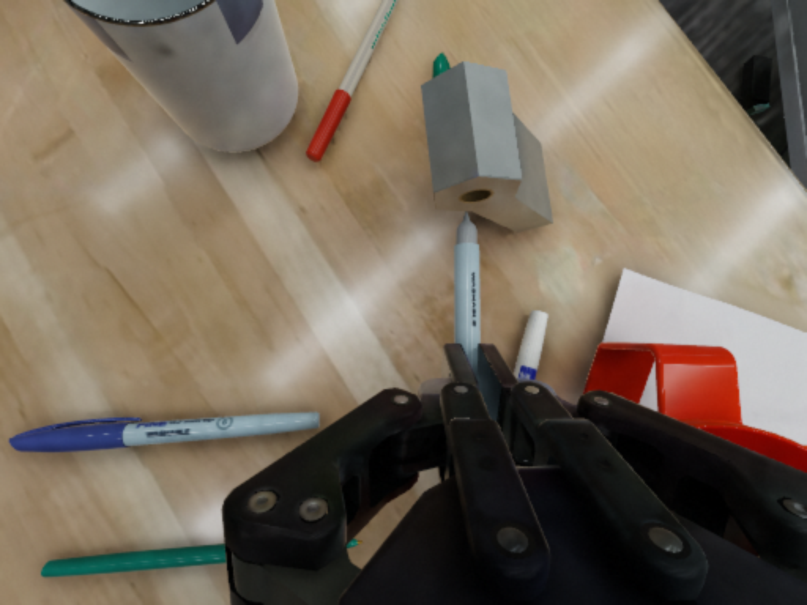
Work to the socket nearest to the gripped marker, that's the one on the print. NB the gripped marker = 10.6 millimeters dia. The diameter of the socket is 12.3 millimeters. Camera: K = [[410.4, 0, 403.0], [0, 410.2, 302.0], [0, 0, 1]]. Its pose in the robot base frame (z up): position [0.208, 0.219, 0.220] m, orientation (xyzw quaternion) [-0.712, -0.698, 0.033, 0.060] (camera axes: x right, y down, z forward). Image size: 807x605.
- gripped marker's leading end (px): (466, 212)
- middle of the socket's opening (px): (476, 196)
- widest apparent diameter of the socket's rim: 31 px
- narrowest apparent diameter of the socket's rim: 11 px
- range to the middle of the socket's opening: 17.5 cm
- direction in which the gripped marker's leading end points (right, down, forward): [0.01, -0.99, 0.12]
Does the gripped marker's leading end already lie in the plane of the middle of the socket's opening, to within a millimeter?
no
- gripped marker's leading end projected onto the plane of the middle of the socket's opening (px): (465, 203)
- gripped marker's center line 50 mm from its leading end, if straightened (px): (481, 329)
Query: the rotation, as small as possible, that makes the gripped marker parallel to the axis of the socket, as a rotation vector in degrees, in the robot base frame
[0, -1, 7]
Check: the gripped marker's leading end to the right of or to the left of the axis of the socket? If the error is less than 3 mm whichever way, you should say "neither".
left
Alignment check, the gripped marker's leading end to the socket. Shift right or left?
right
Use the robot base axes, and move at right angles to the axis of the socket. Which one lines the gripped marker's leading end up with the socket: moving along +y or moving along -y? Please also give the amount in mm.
+y, 3.2 mm
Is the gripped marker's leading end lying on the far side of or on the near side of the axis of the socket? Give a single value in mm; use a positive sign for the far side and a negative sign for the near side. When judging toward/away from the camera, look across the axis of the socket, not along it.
6.0
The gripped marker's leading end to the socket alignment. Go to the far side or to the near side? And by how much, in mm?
near side, 6.0 mm
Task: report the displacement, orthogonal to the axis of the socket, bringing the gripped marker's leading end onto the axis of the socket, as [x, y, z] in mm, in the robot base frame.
[-0.3, 3.2, 7.0]
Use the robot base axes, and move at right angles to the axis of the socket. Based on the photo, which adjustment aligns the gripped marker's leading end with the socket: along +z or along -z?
+z
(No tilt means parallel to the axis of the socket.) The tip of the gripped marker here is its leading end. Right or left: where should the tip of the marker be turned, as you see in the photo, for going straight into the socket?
left
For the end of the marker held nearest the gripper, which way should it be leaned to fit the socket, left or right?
right
